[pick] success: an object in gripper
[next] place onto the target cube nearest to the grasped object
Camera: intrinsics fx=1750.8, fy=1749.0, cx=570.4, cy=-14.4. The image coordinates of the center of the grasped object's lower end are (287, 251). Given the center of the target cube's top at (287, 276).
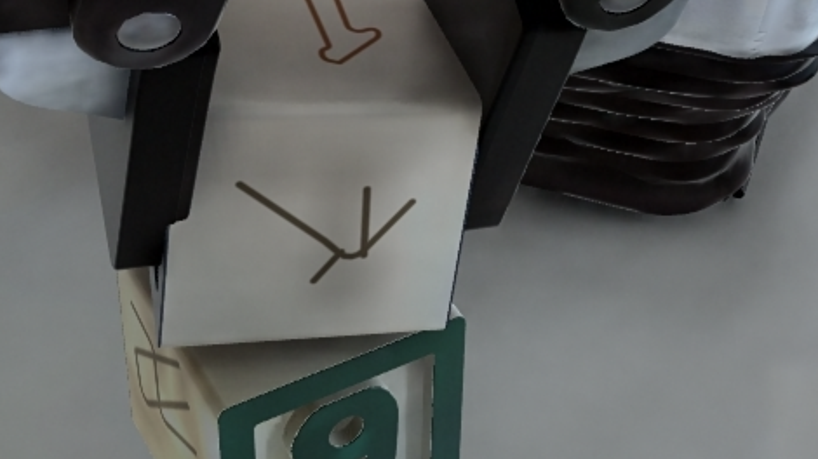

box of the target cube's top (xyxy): [111, 163, 468, 412]
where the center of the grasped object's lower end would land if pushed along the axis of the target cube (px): (288, 275)
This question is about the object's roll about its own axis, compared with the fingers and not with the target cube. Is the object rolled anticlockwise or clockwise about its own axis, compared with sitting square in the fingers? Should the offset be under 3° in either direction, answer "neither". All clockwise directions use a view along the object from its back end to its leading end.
clockwise
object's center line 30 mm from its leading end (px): (307, 24)
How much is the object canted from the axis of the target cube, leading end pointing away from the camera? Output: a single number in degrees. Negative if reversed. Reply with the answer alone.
-2
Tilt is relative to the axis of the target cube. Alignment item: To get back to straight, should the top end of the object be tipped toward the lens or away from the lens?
The top end should be tipped 2° toward the lens.
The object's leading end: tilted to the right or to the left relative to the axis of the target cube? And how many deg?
left, 6°
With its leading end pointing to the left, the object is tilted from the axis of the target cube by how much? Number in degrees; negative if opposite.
6
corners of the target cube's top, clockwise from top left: (111, 241), (345, 163), (468, 312), (217, 412)
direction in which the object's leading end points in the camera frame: [-0.15, 0.86, 0.49]
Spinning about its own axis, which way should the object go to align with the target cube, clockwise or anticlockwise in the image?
It should go anticlockwise.
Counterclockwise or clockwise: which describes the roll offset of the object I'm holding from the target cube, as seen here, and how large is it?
Clockwise, 18°.
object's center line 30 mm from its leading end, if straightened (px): (276, 30)
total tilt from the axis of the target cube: 6°
